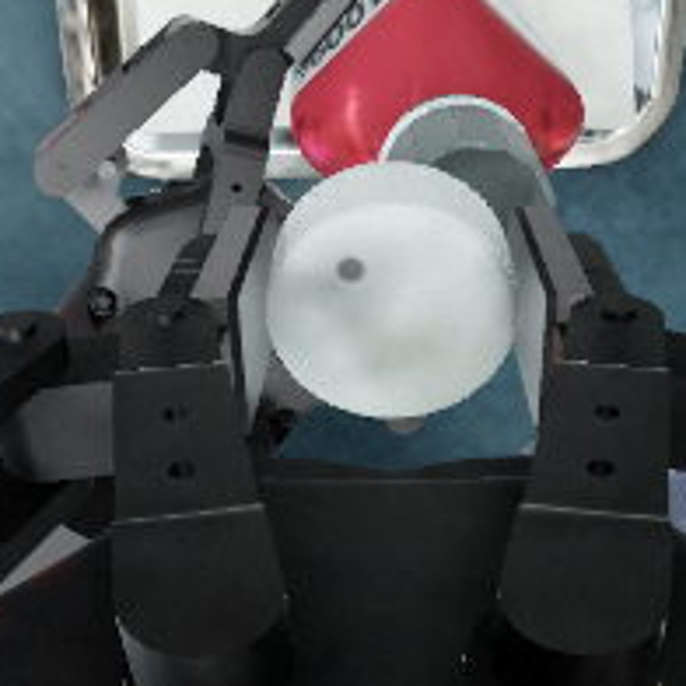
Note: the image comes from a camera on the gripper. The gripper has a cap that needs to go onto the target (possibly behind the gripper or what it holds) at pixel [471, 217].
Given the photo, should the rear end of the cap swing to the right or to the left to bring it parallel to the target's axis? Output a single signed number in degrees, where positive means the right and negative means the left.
2.6
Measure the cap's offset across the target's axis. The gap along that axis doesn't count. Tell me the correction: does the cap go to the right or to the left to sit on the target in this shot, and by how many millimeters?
To the right, 17 millimeters
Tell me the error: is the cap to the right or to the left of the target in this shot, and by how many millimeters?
To the left, 17 millimeters
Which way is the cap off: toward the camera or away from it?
Toward the camera, 10 mm.
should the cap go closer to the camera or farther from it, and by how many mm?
farther from the camera, 10 mm
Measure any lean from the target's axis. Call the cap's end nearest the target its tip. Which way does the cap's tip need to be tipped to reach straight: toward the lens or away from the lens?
Toward the lens, by 7.5°.
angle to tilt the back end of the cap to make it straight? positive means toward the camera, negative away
-7.5°
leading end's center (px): (391, 267)
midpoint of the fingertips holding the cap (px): (392, 271)
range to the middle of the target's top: 18.9 cm
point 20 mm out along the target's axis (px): (489, 273)
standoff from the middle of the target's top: 25 mm
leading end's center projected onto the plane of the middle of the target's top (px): (380, 193)
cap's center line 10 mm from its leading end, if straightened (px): (396, 302)
